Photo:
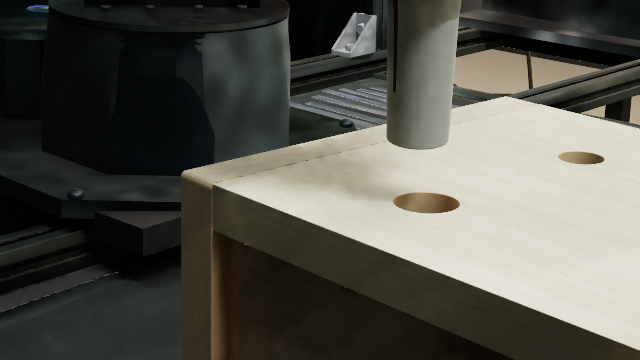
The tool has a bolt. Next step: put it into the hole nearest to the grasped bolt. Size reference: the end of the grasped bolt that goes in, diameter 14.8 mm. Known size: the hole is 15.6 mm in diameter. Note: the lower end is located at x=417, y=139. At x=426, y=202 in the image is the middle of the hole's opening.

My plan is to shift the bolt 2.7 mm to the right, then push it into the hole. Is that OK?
Not yet. Swing the bolt's rear end 5 degrees further from the camera, pivoting on its lower end. Then make that move, and guide it straight in.
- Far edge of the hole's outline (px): x=426, y=192
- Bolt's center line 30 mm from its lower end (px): x=423, y=12
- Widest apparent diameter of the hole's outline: 66 px
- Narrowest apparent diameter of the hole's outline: 21 px
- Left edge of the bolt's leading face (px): x=386, y=137
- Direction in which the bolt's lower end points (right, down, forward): [-0.02, 0.92, 0.38]
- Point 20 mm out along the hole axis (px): x=430, y=120
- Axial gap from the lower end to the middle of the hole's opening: 15.4 mm
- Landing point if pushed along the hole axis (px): x=414, y=202
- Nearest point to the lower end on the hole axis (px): x=429, y=139
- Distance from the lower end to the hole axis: 2.7 mm
